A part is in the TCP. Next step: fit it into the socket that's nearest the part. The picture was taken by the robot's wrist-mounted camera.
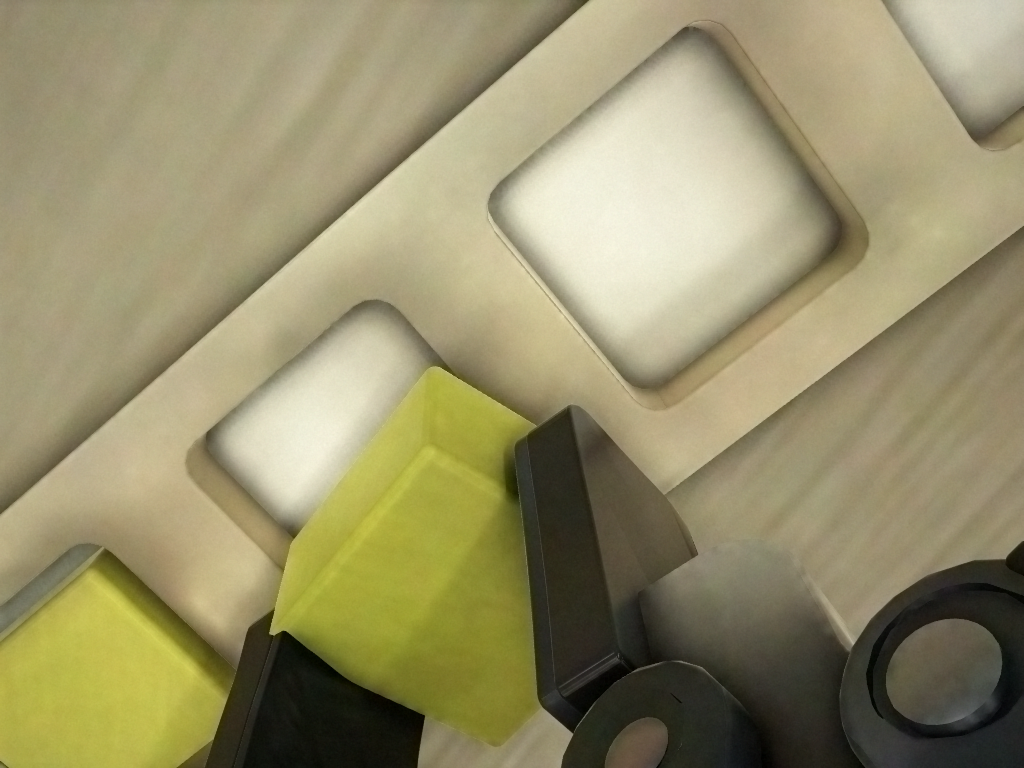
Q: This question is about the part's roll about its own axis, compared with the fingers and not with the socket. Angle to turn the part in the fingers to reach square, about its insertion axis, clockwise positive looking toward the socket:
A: +14°

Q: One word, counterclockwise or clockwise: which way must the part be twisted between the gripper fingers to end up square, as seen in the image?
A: clockwise

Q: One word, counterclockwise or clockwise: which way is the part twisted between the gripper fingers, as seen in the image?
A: counterclockwise

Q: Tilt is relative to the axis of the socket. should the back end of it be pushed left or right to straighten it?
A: left

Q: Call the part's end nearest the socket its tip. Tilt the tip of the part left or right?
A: Right

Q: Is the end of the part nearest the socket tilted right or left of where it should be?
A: left

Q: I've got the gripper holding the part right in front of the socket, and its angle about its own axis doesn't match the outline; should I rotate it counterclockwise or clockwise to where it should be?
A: Rotate it 15° clockwise.

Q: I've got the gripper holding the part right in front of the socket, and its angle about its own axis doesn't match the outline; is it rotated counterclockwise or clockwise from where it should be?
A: It's rotated 15° counterclockwise from where it should be.

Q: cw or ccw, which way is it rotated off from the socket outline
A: ccw

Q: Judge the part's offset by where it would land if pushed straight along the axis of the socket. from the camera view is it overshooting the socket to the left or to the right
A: to the right

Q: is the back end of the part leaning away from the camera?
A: yes
